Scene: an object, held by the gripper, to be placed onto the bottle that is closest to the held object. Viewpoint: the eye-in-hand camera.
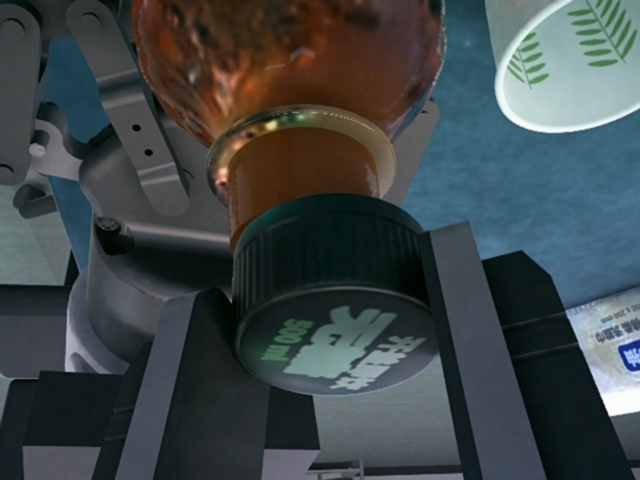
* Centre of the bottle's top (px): (308, 247)
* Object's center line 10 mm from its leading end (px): (335, 314)
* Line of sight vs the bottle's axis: 60 degrees
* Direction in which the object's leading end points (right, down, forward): [-0.03, -0.75, 0.66]
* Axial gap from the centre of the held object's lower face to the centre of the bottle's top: 3.0 mm
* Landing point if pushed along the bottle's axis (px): (331, 244)
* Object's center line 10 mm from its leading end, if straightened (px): (336, 320)
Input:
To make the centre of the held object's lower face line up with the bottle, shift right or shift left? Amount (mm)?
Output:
3.7 mm left
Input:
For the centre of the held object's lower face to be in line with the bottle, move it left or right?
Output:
Left
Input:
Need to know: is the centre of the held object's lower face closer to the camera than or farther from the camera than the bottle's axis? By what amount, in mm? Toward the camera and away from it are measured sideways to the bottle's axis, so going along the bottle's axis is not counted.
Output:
0.5 mm closer
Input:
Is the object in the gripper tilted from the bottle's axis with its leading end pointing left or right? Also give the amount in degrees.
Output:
1 degree right
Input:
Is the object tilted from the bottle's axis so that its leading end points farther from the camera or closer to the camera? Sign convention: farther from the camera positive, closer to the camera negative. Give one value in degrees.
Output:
10
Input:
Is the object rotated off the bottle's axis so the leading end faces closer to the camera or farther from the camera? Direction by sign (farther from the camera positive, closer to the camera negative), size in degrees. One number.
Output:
10
